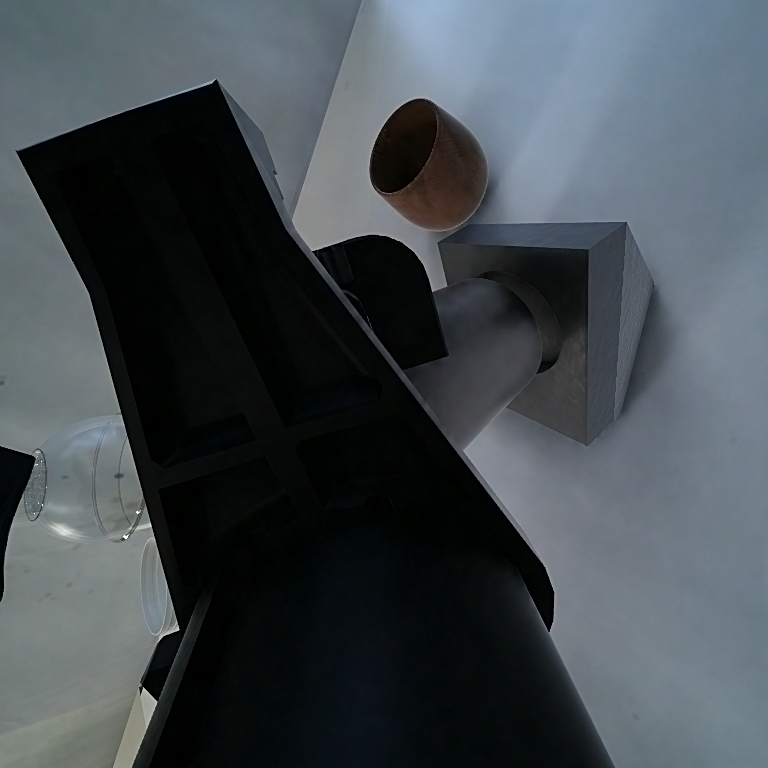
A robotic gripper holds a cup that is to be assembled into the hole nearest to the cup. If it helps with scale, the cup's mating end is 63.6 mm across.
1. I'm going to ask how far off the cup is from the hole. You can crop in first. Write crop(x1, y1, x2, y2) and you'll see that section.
crop(330, 210, 660, 540)
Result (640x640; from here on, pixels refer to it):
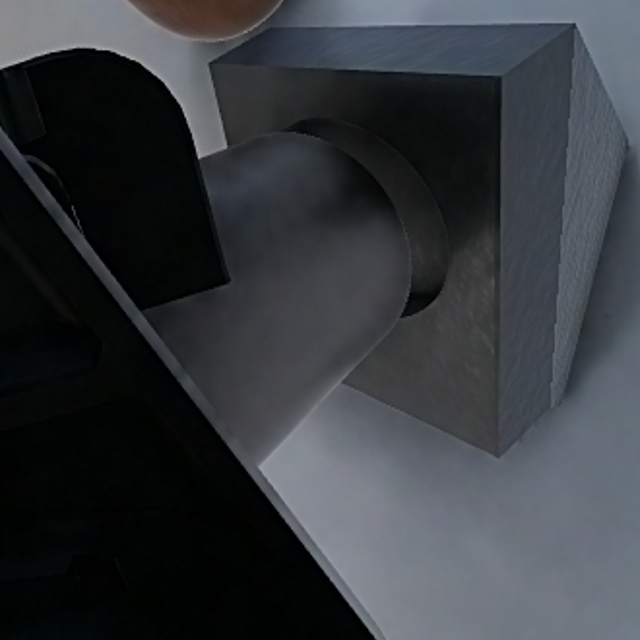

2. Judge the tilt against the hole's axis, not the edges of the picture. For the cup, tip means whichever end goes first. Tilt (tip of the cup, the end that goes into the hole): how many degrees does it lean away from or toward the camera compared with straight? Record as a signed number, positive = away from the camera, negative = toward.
10°

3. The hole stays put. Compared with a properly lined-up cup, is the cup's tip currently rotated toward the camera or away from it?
The tip is rotated 10° away from the camera.

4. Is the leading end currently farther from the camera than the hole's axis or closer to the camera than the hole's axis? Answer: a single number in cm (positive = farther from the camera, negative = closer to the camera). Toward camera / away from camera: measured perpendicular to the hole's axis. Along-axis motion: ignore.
-0.9

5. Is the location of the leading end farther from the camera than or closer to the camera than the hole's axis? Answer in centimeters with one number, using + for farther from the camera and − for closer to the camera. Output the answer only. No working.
-0.9

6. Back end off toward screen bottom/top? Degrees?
Toward screen top, 2°

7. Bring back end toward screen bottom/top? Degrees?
Toward screen bottom, 2°

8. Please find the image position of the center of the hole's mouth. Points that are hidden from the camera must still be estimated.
[344, 224]

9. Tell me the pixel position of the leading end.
[303, 246]

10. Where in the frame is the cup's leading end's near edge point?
[386, 185]

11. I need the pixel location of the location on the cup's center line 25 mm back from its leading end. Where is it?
[242, 286]

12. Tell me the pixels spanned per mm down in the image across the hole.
3.5

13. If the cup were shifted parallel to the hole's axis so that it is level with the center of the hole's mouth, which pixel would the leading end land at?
[357, 206]
